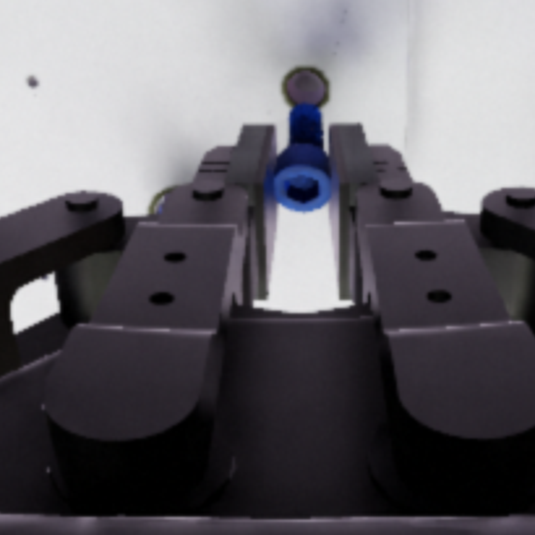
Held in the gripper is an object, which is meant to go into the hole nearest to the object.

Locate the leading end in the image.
(305, 116)
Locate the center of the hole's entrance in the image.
(306, 89)
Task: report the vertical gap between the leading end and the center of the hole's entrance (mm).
3.8
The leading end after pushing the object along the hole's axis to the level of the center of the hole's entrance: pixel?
(306, 109)
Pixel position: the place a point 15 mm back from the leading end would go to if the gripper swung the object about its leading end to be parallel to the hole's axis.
(302, 144)
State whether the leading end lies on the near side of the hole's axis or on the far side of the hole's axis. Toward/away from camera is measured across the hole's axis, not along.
far side
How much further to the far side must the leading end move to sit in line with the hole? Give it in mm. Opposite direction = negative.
-5.1
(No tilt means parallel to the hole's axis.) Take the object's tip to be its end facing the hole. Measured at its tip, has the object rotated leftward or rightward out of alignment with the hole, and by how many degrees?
Leftward, 2.0°
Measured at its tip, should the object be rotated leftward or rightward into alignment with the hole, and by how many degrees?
Rightward, 2.0°
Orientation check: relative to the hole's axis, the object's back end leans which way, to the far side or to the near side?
far side
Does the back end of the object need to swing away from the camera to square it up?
No
